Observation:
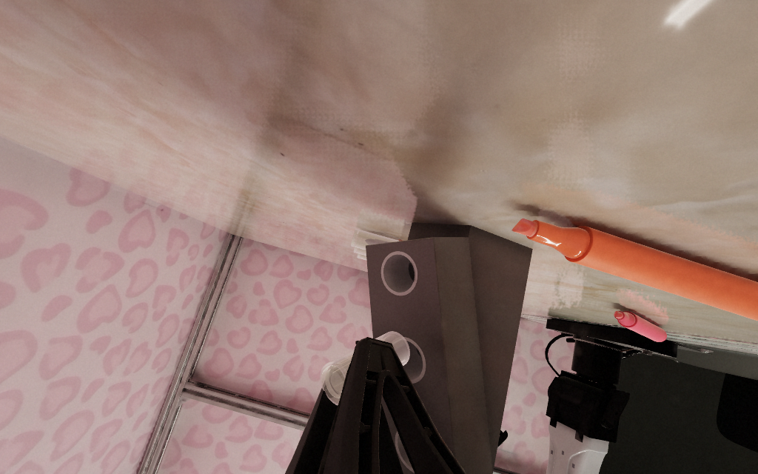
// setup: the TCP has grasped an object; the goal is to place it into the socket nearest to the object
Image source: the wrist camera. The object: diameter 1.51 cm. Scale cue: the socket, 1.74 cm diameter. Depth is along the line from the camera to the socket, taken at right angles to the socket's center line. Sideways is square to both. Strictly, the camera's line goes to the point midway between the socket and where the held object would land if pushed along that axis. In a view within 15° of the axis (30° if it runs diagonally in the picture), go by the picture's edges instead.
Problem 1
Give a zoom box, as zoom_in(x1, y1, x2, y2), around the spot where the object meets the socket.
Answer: zoom_in(290, 290, 430, 430)
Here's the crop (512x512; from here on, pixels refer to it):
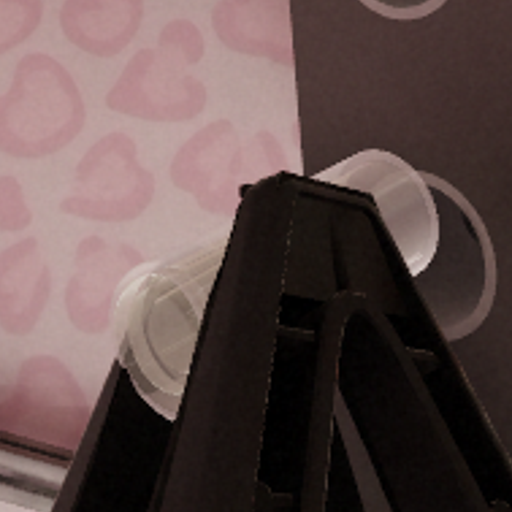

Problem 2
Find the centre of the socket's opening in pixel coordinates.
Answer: (423, 254)

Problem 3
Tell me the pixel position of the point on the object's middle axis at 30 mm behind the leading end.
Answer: (209, 313)

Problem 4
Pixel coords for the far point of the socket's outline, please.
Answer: (376, 278)

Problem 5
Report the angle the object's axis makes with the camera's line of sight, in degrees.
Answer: 41°

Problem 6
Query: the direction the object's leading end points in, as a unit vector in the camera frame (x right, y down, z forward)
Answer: [0.62, -0.04, 0.78]

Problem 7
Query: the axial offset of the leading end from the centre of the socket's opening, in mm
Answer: 6.0 mm

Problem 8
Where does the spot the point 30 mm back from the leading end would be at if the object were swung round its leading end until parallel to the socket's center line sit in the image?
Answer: (209, 300)

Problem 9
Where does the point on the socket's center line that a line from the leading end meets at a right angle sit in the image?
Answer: (395, 270)

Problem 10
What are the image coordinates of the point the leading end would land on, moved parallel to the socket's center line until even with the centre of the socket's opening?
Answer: (413, 199)

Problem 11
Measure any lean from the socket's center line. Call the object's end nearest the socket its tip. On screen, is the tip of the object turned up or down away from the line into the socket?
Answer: up

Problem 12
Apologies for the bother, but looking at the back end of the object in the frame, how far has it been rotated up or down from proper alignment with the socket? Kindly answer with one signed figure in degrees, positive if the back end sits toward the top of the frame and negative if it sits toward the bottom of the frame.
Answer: -2°

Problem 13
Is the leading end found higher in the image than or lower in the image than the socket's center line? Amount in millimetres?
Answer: higher, 6.2 mm

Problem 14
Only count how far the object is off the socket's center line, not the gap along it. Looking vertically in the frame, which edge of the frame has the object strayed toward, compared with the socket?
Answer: The top edge

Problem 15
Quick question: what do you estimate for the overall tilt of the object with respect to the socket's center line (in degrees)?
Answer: 3°

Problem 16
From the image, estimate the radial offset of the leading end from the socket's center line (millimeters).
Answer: 6.7 mm
